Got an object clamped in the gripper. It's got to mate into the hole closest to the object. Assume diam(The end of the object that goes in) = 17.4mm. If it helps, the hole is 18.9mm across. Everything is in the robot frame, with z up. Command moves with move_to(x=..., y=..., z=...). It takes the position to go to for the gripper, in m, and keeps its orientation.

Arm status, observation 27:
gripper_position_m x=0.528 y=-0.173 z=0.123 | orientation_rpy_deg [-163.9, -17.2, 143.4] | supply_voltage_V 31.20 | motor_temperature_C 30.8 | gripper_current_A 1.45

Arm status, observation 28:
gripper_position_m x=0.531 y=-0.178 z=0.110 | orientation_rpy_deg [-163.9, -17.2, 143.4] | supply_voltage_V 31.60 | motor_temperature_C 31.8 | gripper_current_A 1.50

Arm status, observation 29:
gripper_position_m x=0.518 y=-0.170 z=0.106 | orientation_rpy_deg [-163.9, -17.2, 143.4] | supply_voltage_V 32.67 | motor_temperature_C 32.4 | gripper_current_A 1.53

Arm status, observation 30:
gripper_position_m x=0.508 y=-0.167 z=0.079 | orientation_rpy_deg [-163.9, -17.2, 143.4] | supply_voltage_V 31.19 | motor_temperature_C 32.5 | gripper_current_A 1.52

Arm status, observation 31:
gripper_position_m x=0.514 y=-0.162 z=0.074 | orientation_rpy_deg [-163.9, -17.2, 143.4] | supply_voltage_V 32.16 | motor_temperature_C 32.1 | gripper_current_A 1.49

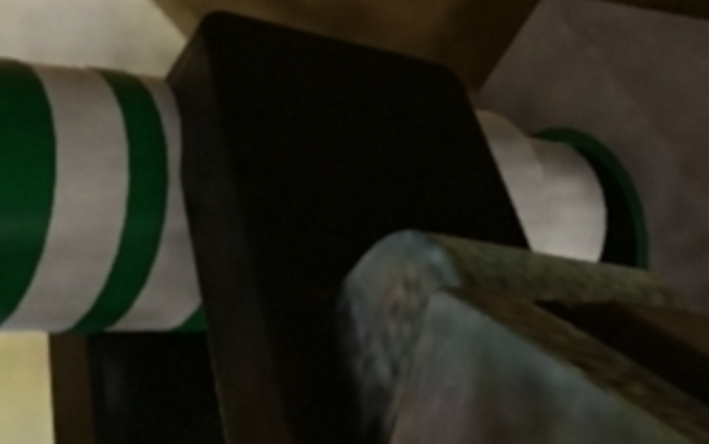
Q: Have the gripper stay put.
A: move_to(x=0.514, y=-0.162, z=0.074)
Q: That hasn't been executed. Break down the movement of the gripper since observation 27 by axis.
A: x=-0.014 y=0.011 z=-0.049
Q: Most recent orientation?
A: [-163.9, -17.2, 143.4]
